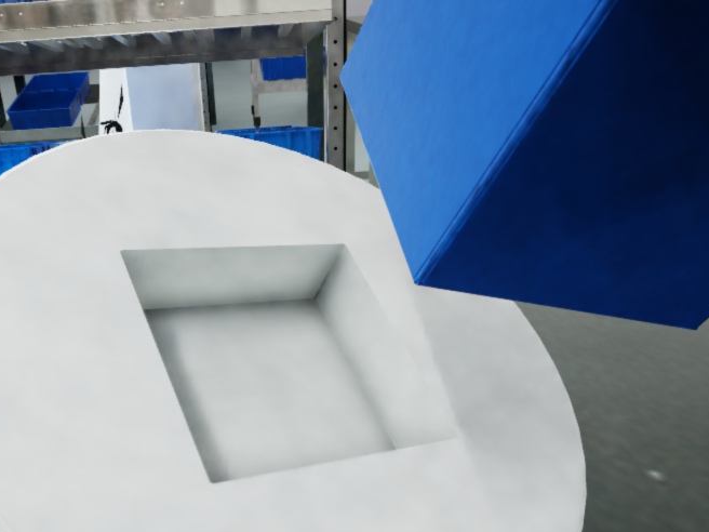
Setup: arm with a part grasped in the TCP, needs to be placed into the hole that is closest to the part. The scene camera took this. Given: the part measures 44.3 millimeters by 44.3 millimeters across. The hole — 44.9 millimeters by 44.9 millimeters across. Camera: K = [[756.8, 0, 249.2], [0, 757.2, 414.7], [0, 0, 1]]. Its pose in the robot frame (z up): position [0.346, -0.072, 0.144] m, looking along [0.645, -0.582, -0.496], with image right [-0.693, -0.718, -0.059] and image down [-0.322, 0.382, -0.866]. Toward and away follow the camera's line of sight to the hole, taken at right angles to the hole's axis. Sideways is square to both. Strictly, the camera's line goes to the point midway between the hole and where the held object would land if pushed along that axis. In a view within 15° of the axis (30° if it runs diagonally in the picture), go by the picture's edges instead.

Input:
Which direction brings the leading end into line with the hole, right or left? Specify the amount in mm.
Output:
left, 16 mm
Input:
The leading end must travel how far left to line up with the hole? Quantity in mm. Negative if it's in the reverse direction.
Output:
16
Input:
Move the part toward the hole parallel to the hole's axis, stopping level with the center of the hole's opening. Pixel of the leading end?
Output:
[401, 345]
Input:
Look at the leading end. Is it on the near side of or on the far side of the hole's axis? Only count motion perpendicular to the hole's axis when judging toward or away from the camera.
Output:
far side
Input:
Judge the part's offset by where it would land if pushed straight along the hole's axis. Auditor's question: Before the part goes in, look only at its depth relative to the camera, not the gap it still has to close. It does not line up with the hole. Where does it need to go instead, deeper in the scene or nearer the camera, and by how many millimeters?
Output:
Nearer the camera, 15 mm
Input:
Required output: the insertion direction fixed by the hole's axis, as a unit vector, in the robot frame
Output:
[0.52, 0.00, -0.85]
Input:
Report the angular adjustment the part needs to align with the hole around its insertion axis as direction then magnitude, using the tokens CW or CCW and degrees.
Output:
CCW 14
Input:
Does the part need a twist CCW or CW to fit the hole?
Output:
It needs a 14° twist CCW.
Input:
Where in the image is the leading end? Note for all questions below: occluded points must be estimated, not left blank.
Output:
[508, 196]
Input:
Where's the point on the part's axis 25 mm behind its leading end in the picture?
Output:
[631, 26]
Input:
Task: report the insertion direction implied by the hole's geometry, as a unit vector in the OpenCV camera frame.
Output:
[-0.31, 0.57, 0.76]
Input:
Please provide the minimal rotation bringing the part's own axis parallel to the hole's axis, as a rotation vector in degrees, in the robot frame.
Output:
[-1, 0, 0]
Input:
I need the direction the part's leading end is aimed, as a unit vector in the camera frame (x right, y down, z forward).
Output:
[-0.32, 0.58, 0.75]
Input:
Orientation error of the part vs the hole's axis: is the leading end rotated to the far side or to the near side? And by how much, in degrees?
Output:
near side, 1°
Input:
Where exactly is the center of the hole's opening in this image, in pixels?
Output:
[288, 343]
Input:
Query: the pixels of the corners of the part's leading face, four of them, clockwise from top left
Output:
[337, 74], [573, 135], [697, 331], [413, 286]
